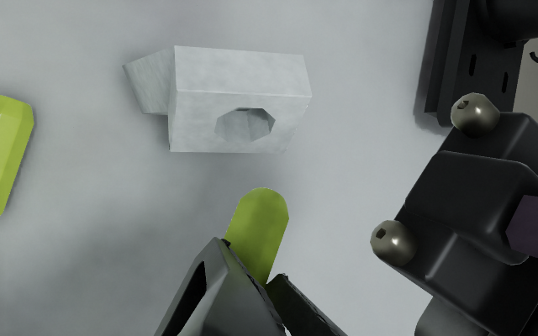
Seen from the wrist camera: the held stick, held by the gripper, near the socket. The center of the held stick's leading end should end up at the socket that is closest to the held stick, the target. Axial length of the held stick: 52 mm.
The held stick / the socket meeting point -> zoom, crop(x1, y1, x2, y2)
crop(160, 86, 410, 336)
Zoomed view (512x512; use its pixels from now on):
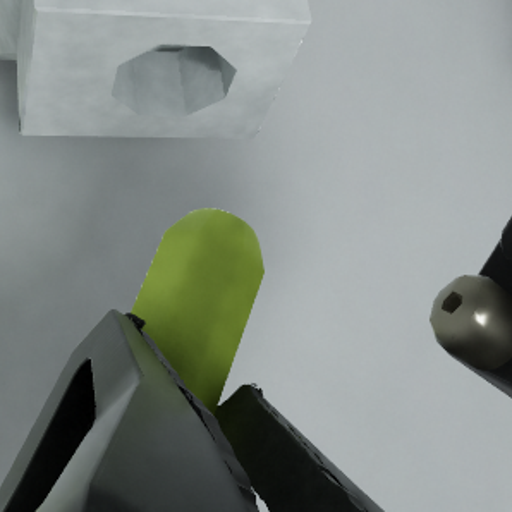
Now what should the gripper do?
Swing the held stick's back end 26.3° right and 4.6° away from the camera, pivoting on its leading end. Move the held stick 5.3 mm left. Then guide it straight in.
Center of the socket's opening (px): (173, 82)
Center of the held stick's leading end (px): (223, 227)
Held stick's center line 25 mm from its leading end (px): (174, 352)
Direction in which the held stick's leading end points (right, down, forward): [0.32, -0.79, 0.52]
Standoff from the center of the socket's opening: 32.1 mm
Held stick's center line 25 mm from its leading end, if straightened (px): (243, 361)
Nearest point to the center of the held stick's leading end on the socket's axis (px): (193, 229)
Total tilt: 26.6°
